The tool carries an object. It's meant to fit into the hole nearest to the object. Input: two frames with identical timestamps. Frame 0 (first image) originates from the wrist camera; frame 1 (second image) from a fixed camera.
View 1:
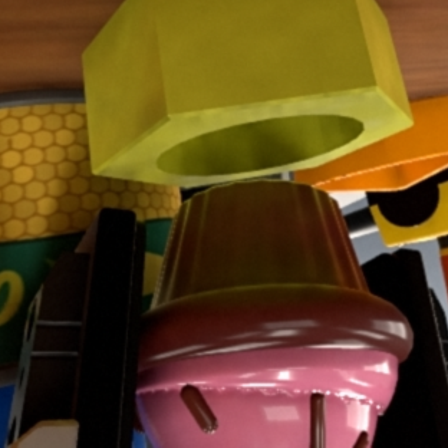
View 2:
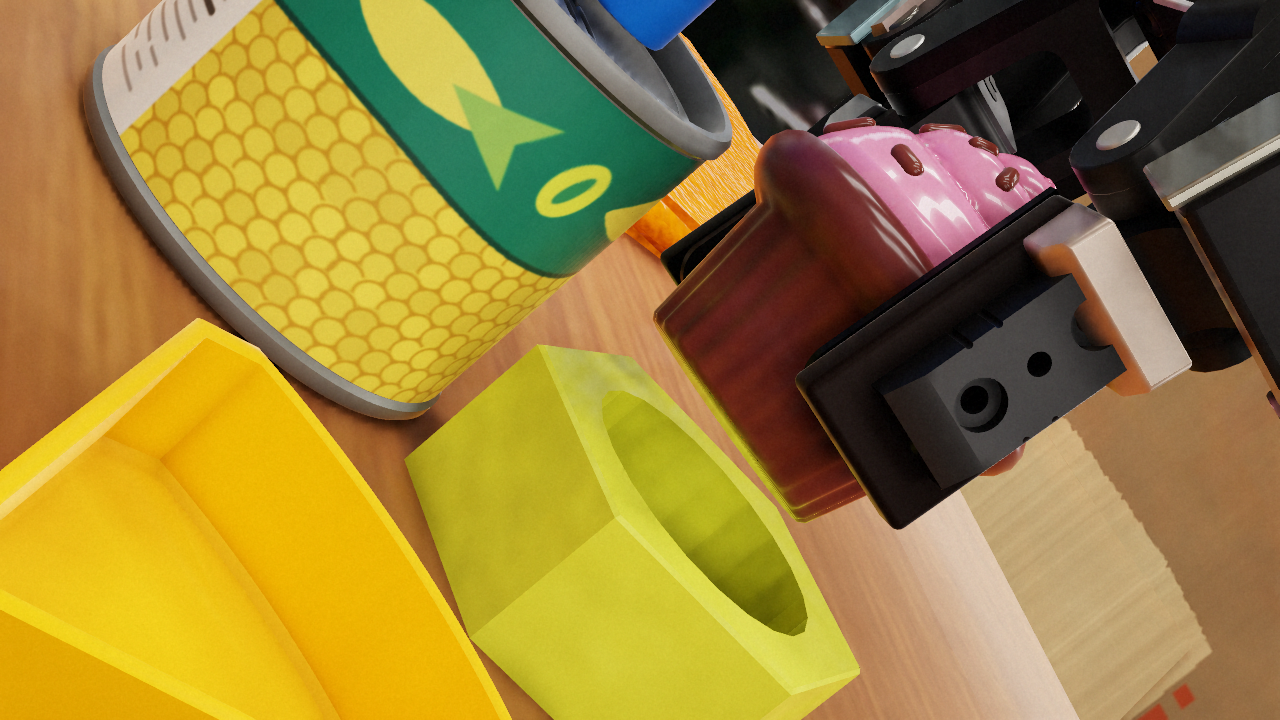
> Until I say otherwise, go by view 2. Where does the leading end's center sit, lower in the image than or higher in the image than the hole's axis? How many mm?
Higher, 7.5 mm
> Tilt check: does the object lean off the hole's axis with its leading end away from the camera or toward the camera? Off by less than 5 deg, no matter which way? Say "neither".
Toward
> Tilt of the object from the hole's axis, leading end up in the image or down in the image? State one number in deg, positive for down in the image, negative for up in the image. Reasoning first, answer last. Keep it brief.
Leading end at (724, 420)
50 mm back along its center line: (1042, 194)
If it were straight, that would be at (1031, 166)
The difference has a component of 27.7 px down in the image
At about 8.01 px/mm, that's 27.7 / 8.01 = 3.5 mm
Its tail end leans asin(3.5 / 50) = 4° that way, so its leading end points up in the image
Answer: -4
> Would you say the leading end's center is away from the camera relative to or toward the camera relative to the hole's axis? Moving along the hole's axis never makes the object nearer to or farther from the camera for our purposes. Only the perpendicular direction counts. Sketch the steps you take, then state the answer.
View 2: leading end at (724, 420), hole at (706, 510)
View 1: leading end at (258, 213), hole at (261, 149)
Let g be the gap along the axis, d the offset away from view 2's camera, and s the offset downward in view 2
s ≈ -7.5 mm
In view 2 it looks 9.1 mm out along the axis: 0.96 g + 0.27 d = 9.1
In view 1 it looks -3.0 mm across the axis (right is positive): -0.57 d + 0.82 s = -3.0
Solving: g = 11.0 mm, d = -5.5 mm
Answer: Toward
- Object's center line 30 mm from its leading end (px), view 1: (265, 377)
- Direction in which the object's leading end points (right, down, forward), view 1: [-0.08, -0.83, 0.55]
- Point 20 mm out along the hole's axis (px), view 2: (822, 415)
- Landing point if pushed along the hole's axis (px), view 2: (660, 473)
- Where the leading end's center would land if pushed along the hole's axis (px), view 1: (249, 161)
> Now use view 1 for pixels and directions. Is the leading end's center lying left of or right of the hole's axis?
Left
